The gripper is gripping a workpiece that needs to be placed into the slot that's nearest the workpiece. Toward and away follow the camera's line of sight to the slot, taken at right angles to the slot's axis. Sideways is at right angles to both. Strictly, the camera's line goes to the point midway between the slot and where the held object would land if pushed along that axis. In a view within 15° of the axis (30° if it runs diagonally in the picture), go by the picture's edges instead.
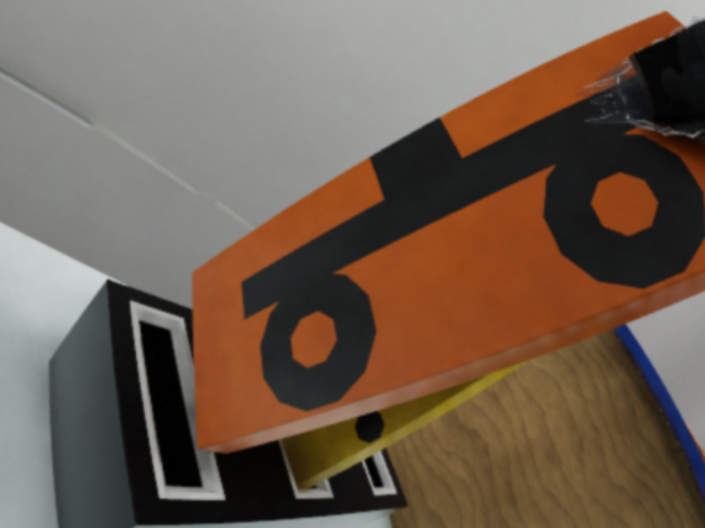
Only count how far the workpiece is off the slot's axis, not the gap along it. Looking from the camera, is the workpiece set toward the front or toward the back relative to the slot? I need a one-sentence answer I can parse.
It is set toward the back.

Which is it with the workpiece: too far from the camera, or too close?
Too far from the camera, 2.5 mm.

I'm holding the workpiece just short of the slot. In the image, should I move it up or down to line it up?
down

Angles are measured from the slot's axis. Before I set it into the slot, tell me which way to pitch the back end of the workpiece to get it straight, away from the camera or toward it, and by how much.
Away from the camera by 9°

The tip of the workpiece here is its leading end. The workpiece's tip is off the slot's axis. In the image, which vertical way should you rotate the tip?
Down

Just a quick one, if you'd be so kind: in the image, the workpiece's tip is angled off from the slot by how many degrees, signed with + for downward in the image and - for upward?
-10°
